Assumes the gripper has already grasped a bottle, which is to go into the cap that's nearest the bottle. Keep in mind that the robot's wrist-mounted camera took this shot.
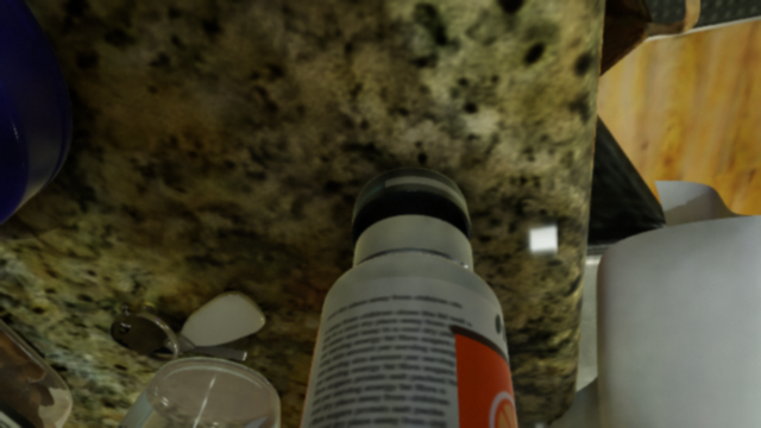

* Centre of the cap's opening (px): (410, 238)
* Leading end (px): (412, 255)
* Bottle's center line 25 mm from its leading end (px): (411, 324)
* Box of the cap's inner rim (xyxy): [355, 193, 466, 277]
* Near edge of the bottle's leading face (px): (411, 214)
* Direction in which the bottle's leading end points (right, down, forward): [0.07, -0.71, 0.70]
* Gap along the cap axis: 8.2 mm
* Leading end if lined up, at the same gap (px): (410, 256)
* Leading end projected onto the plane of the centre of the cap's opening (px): (412, 238)
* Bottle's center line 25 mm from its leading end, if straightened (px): (414, 318)
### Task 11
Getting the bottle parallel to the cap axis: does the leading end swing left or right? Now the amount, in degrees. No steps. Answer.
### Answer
2 degrees left
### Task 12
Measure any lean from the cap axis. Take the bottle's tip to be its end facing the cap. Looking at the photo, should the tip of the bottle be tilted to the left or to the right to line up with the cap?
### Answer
To the left.
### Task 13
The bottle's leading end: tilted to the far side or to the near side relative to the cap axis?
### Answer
Near side
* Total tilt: 7 degrees
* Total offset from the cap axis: 0.7 mm
